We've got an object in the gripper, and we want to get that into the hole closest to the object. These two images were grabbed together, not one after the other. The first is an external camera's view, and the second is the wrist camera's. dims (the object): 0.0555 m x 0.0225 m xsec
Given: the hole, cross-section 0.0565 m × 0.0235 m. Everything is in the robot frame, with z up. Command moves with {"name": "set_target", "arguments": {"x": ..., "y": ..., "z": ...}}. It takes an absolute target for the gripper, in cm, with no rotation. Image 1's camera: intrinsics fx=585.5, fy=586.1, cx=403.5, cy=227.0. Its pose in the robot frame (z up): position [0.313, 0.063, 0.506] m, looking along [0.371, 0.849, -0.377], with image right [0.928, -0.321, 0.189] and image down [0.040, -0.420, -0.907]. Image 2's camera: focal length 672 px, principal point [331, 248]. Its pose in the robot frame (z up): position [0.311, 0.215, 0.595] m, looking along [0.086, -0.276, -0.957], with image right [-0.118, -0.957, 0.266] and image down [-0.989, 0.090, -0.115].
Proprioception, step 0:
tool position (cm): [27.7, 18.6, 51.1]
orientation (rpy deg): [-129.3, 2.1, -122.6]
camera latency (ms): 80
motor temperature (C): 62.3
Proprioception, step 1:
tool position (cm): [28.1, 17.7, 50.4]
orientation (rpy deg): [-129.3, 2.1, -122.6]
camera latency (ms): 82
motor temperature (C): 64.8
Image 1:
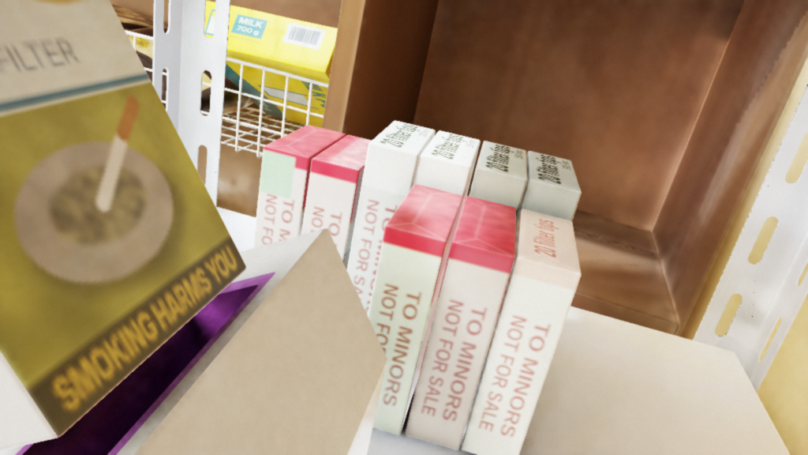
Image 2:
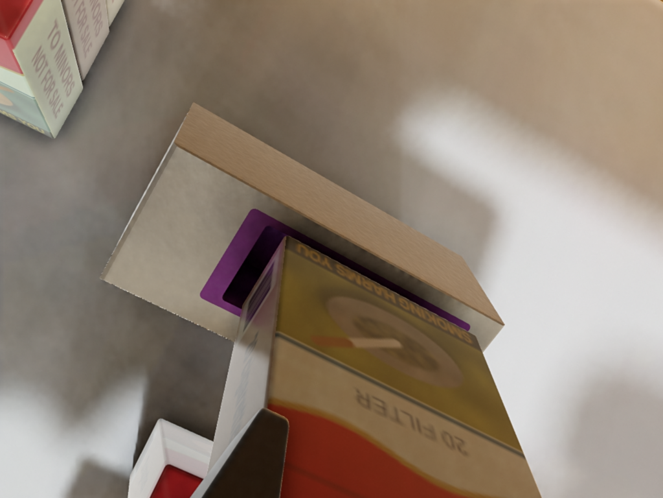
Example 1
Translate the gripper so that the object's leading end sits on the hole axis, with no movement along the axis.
{"name": "set_target", "arguments": {"x": 28.0, "y": 18.2, "z": 50.3}}
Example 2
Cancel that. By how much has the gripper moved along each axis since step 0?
[0.4, -0.9, -0.7]
